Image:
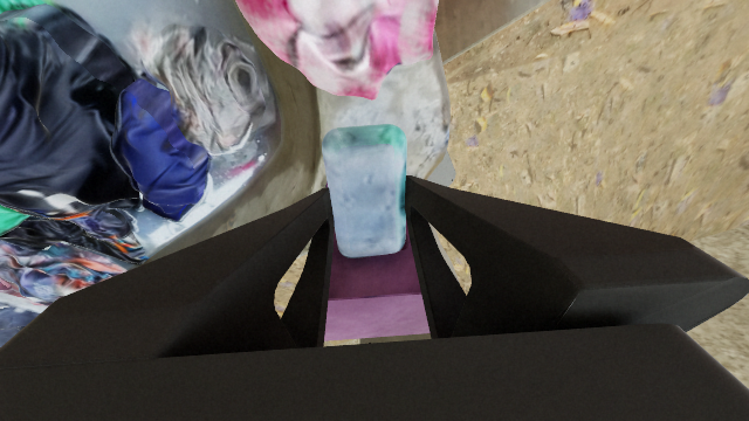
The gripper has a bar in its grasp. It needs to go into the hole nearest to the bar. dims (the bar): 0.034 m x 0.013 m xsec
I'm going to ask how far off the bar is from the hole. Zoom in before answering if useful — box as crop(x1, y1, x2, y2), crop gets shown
crop(260, 70, 540, 350)
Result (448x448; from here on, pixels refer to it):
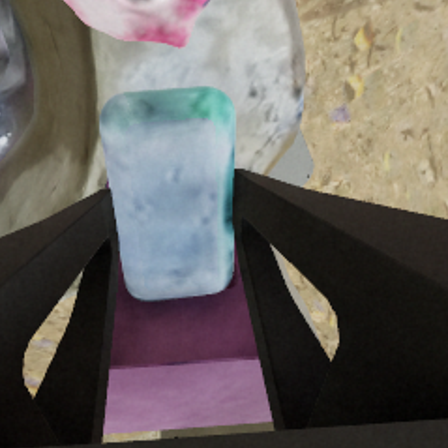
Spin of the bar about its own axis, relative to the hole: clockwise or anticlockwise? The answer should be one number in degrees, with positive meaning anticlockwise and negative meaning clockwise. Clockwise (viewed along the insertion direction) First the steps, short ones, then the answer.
Across its leading end, its midline runs from (136, 296) to (223, 285)
Matched to the hole, that would run from (136, 293) to (223, 287)
So it's rolled about 5° anticlockwise
Final answer: 5
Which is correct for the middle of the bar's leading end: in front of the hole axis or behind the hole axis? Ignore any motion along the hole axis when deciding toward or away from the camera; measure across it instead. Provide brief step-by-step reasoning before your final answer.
Leading end at (180, 290), hole at (183, 272)
Gap along the axis ≈ 2.2 mm
Pushed straight in, it lands at (180, 294)
Its miss has a component of 22.0 px toward the viewer
Scale that way ≈ 2.28 px/mm
Offset = 22.0 / 2.28 = 9.6 mm
Final answer: in front
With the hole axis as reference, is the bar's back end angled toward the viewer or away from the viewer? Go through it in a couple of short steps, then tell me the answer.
If it were straight, the bar would be seen about 39° from end-on
It's seen about 51° from end-on
Its back end leans 51 - 39 = 12° away from the viewer, so its leading end points toward the viewer
Final answer: away
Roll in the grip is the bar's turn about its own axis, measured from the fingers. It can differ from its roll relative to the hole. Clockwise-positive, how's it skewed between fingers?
-5°
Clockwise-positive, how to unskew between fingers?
+5°
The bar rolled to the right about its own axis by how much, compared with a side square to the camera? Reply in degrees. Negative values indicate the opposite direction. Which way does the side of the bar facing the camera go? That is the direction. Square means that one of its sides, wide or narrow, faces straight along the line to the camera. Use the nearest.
5
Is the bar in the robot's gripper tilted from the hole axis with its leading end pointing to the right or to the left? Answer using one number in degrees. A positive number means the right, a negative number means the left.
1
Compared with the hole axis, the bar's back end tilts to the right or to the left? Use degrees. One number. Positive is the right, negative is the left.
-1
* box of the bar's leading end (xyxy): [136, 278, 224, 305]
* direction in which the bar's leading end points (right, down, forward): [0.05, 0.88, 0.47]
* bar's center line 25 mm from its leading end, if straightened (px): (177, 233)
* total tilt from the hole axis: 12°
